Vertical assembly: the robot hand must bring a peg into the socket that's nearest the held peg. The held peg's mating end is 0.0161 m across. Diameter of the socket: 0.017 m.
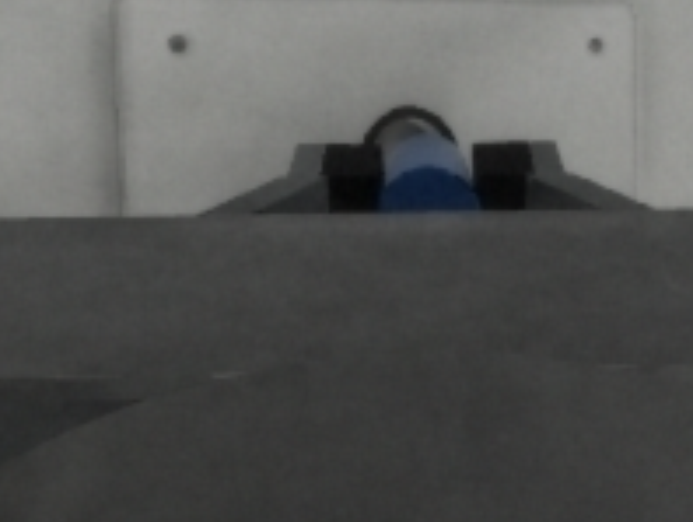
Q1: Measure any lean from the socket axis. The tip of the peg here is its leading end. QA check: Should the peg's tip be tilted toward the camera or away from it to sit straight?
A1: The tip should be tilted 21° toward the camera.

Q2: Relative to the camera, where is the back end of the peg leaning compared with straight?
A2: Toward the camera

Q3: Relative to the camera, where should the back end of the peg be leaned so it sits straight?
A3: Away from the camera

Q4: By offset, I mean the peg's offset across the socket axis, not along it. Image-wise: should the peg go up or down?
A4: Up

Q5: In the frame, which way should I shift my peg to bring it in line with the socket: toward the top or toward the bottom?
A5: top

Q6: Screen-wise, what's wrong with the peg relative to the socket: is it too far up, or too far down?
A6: It's too far down on the screen.

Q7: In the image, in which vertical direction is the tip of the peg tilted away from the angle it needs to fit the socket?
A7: Up
